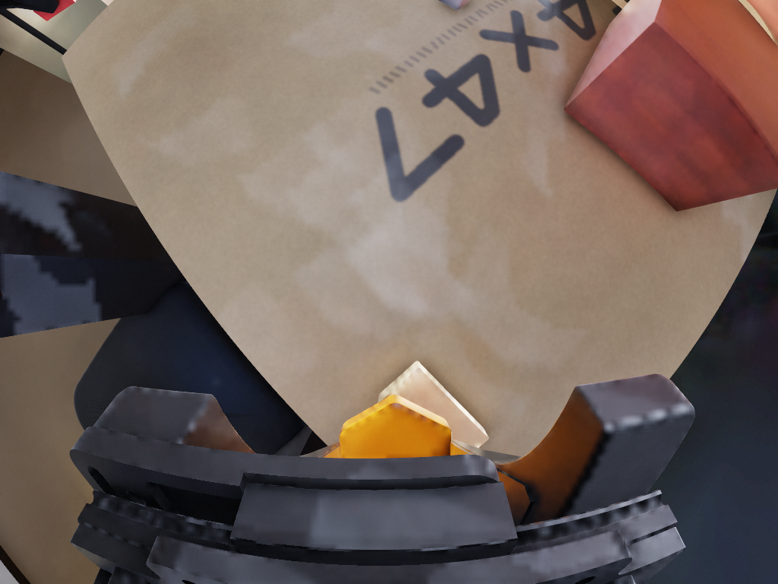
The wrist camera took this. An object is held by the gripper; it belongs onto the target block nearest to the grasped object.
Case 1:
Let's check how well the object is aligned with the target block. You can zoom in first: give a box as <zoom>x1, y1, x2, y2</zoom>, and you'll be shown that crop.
<zoom>200, 214, 570, 584</zoom>
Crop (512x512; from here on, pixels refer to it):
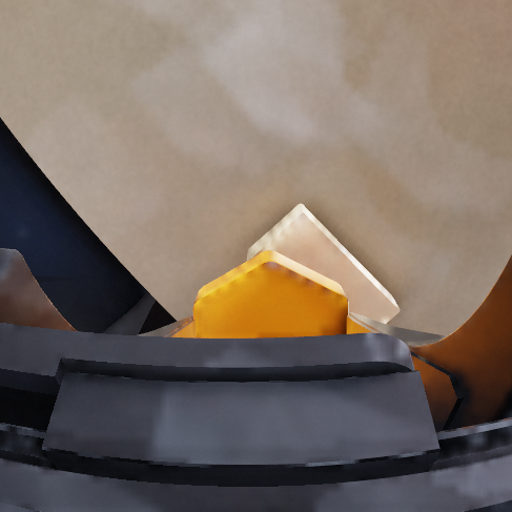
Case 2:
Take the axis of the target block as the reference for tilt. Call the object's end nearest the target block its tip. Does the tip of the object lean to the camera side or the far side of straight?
It leans to the far side, by 5°.
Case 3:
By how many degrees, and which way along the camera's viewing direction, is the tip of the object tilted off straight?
5° away from the camera
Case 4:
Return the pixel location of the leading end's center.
[271, 325]
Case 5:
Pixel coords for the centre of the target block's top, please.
[326, 289]
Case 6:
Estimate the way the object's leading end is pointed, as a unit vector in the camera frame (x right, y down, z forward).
[0.00, 0.06, 1.00]
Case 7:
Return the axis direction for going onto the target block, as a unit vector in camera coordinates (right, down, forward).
[0.01, -0.04, 1.00]
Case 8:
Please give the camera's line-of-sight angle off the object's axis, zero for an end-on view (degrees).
22
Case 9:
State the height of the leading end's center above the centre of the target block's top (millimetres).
22.7
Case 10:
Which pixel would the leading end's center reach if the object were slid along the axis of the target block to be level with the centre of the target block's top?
[270, 298]
